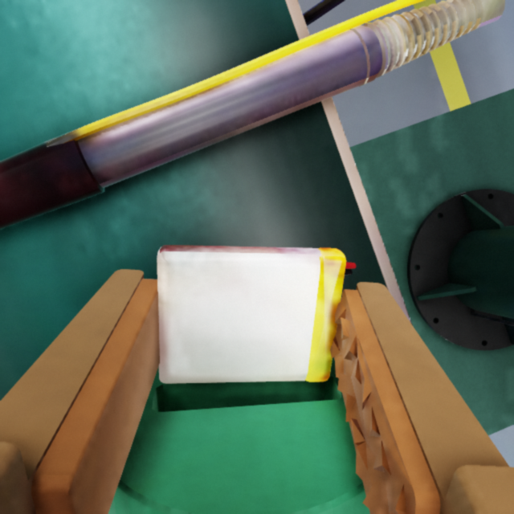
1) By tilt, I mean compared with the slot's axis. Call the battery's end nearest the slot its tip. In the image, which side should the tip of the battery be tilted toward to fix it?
Right
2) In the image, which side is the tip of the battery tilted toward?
Left
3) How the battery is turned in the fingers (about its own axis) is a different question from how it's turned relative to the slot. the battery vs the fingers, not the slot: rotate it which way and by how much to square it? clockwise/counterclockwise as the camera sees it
clockwise, 8°
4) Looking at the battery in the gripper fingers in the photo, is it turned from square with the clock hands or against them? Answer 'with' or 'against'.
against
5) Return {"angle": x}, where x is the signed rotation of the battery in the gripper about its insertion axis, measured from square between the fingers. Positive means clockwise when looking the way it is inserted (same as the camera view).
{"angle": -8}
